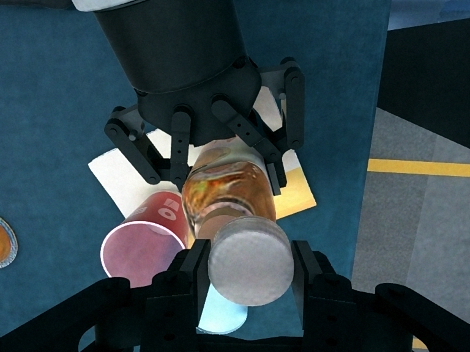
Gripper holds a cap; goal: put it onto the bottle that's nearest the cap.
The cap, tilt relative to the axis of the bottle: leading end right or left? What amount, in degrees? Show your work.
Leading end at [250, 251]
10 mm back along its center line: [250, 262]
If it were straight, that would be at [250, 263]
The difference has a component of 0.1 px left
At about 2.17 px/mm, that's 0.1 / 2.17 = 0.0 mm
Its rear end leans asin(0.0 / 10) = 0° that way
Answer: 0°
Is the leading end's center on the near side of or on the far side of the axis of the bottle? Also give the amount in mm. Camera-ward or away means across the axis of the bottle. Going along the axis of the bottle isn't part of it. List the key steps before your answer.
Leading end at [250, 251], bottle at [225, 240]
Gap along the axis ≈ 24.5 mm
Pushed straight on, it lands at [251, 226]
Its miss has a component of 16.1 px to the near side
Scale that way ≈ 1.53 px/mm
Offset = 16.1 / 1.53 = 10.5 mm
Answer: 10.5 mm to the near side
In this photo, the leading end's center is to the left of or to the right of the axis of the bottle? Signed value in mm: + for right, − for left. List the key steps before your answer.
Leading end at [250, 251], bottle at [225, 240]
Gap along the axis ≈ 24.5 mm
Pushed straight on, it lands at [251, 226]
Its miss has a component of 24.7 px right
Scale that way ≈ 1.77 px/mm
Offset = 24.7 / 1.77 = 14.0 mm
Answer: 14.0
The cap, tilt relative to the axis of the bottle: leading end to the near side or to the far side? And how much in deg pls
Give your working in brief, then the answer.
Leading end at [250, 251]
10 mm back along its center line: [250, 262]
If it were straight, that would be at [250, 263]
The difference has a component of 1.3 px to the near side
At about 1.81 px/mm, that's 1.3 / 1.81 = 0.7 mm
Its rear end leans asin(0.7 / 10) = 4° that way, so its leading end points to the far side
Answer: 4° to the far side
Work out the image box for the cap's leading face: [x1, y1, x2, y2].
[211, 215, 290, 285]
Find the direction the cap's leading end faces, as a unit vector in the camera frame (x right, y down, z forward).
[0.05, -0.29, 0.96]
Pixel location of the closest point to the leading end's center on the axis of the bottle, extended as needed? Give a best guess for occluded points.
[221, 266]
